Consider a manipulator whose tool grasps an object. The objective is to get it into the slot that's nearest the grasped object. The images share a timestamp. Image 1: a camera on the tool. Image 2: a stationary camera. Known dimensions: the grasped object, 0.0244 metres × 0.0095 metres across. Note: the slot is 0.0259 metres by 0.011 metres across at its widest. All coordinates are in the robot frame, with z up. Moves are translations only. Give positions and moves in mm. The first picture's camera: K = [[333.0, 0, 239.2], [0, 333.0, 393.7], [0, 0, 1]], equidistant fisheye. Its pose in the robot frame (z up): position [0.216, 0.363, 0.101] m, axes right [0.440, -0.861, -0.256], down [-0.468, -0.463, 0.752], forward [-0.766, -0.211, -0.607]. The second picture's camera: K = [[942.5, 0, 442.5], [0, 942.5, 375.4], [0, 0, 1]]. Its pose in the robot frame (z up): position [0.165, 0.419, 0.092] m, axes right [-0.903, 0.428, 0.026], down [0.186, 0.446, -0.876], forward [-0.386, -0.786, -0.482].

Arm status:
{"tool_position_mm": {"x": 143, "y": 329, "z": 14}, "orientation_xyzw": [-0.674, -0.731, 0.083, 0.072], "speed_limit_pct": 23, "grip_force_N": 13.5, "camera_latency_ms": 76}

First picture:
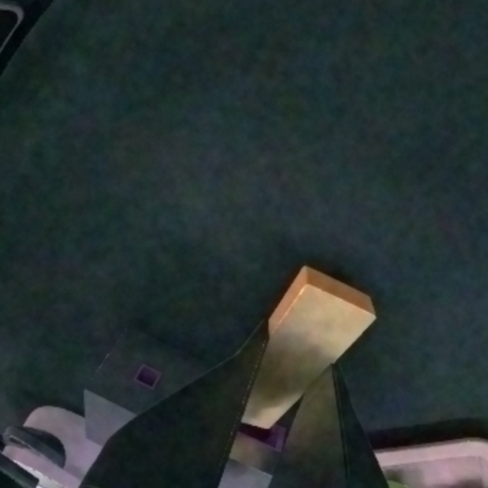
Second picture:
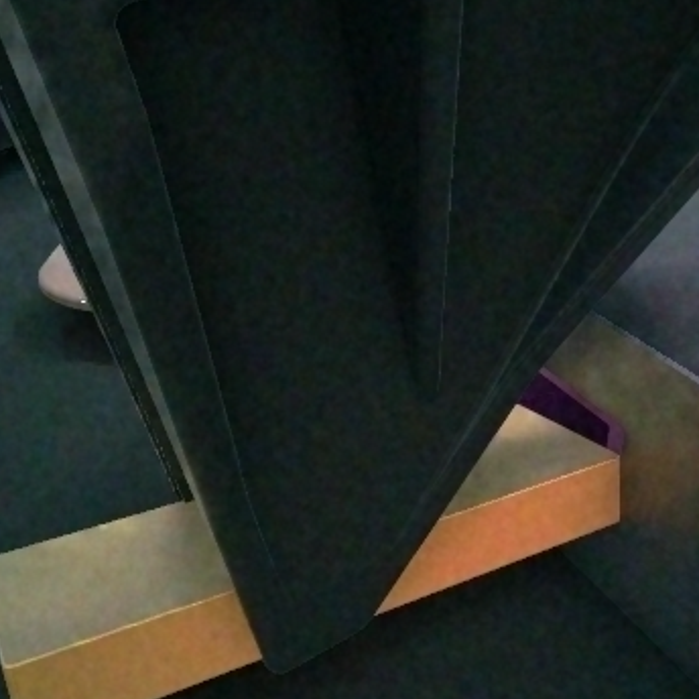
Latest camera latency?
76 ms
